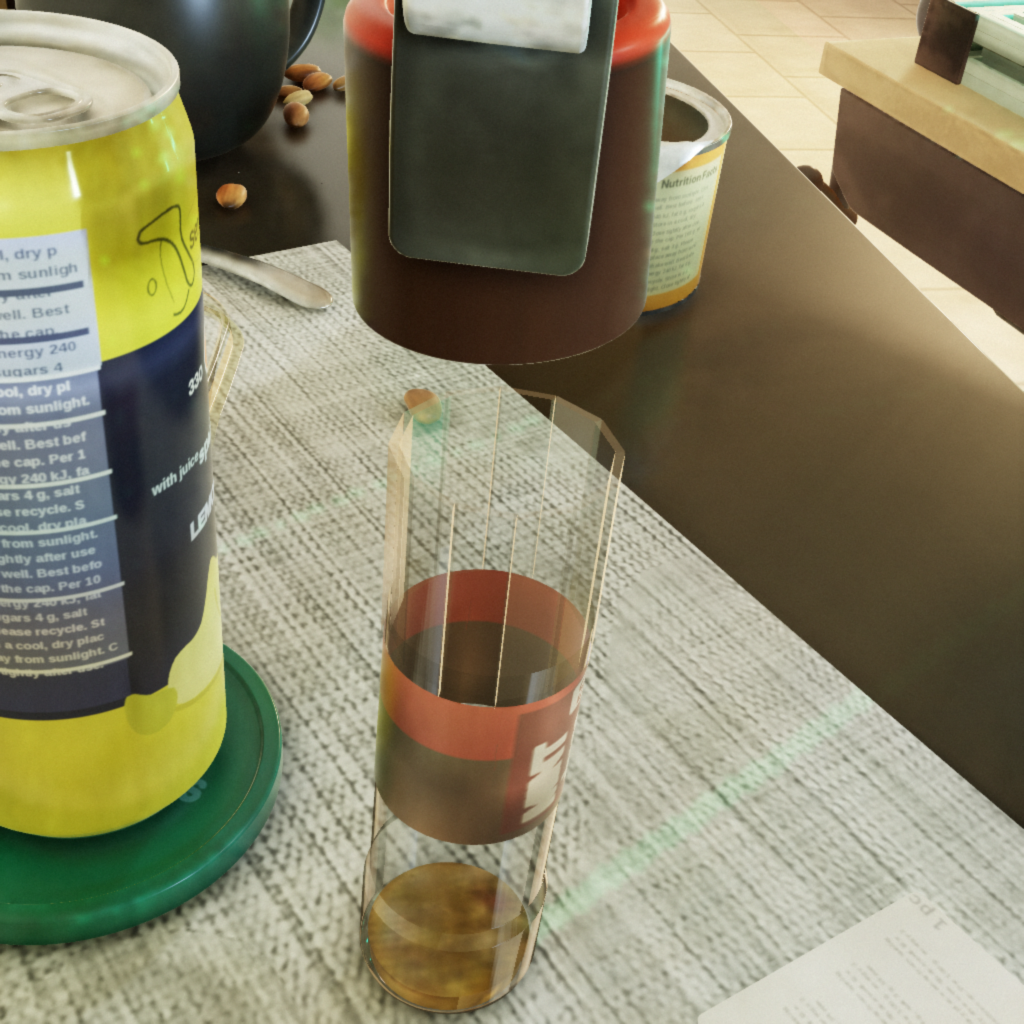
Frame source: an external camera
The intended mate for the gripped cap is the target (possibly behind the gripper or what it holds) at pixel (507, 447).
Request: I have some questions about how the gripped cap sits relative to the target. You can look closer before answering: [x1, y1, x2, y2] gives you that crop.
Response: [220, 60, 750, 590]
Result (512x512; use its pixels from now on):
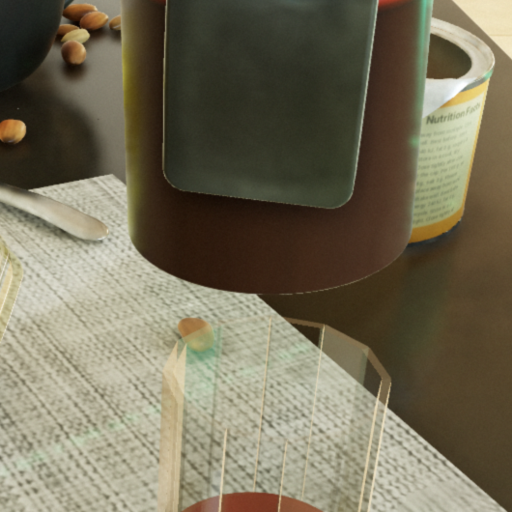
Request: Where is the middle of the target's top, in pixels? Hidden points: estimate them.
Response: (277, 374)
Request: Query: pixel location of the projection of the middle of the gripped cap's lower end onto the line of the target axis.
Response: (291, 241)
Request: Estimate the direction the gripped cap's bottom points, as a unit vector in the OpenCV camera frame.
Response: [-0.01, 0.80, 0.60]
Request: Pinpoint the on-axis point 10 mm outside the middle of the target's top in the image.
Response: (283, 315)
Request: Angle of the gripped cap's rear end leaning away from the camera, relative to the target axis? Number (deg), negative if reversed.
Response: -1
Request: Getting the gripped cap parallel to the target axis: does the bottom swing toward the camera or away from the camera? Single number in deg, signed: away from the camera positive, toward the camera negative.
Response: -1
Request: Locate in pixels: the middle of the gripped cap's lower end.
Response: (270, 224)
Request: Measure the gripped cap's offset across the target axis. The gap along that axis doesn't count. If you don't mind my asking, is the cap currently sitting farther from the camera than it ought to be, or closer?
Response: farther
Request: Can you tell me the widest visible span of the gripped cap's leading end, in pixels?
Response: 284 px
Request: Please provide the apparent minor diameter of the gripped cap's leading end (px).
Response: 132 px
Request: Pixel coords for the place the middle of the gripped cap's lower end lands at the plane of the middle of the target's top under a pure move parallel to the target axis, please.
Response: (257, 356)
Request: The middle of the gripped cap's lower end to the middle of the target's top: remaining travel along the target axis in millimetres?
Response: 21.7 mm
